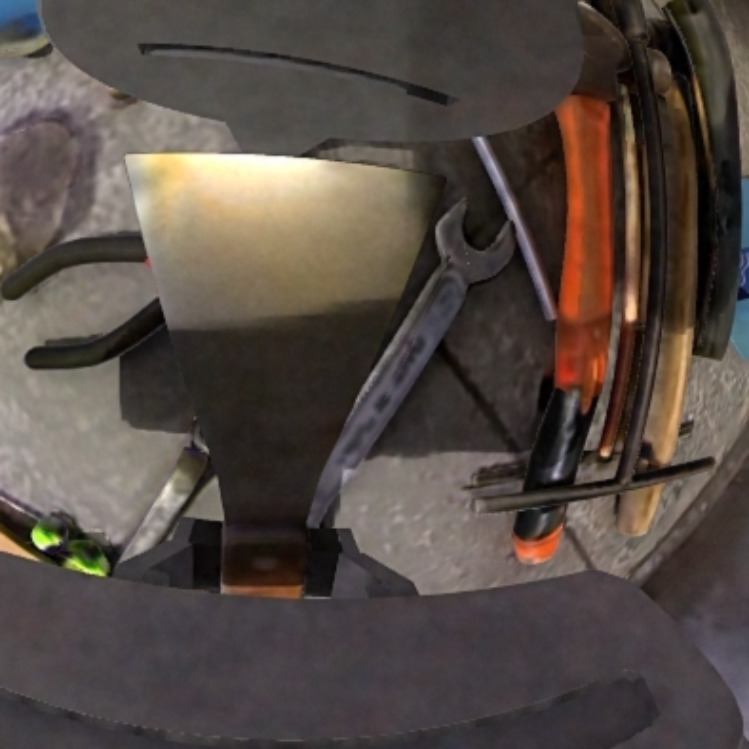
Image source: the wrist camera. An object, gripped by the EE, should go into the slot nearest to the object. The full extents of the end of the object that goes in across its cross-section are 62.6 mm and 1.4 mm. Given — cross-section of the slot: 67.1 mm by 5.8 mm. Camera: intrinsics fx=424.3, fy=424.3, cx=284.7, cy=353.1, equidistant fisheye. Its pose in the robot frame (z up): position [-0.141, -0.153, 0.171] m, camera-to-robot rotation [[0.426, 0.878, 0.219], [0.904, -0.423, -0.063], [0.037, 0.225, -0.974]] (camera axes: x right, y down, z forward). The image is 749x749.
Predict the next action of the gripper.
Swing the object's rear end 3.4 degrees left and 12.6 degrees towards the camera, pivoting on its leading end. Shift the object 3.7 mm away from the camera. Then guide it straight in.
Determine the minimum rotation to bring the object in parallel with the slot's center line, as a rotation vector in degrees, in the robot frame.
[-7, -11, -4]
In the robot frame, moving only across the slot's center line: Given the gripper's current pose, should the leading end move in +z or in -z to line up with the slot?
-z
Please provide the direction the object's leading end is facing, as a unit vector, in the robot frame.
[-0.86, 0.47, 0.22]
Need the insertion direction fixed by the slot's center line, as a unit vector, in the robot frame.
[-0.84, 0.54, 0.00]
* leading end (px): x=292, y=155
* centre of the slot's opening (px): x=304, y=64
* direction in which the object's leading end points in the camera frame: [0.07, -0.90, -0.43]
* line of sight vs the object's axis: 88.5 degrees
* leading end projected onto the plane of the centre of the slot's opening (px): x=306, y=56
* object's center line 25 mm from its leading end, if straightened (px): x=275, y=287
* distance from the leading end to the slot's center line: 3.7 mm
